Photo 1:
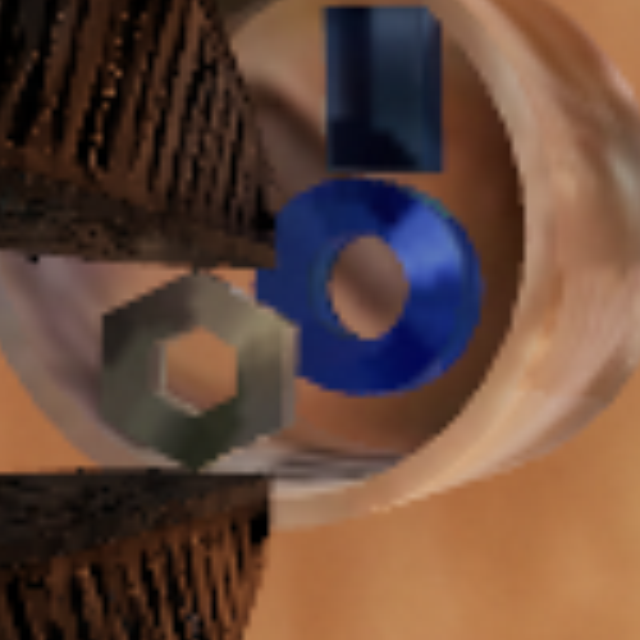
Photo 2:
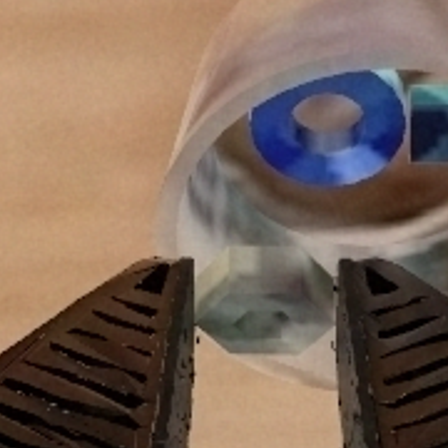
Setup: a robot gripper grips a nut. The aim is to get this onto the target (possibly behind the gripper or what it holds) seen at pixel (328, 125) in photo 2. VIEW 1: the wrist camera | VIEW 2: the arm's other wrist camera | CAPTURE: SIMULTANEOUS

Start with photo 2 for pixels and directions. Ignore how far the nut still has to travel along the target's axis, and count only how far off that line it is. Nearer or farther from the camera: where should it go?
nearer

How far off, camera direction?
0.7 mm too far from the camera.

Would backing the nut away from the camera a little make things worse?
Yes

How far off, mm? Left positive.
6.1 mm

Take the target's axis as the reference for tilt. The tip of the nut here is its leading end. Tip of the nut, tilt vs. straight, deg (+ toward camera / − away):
18°

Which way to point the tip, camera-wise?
Away from the camera.

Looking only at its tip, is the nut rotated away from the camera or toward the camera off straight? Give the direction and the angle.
Toward the camera, 18°
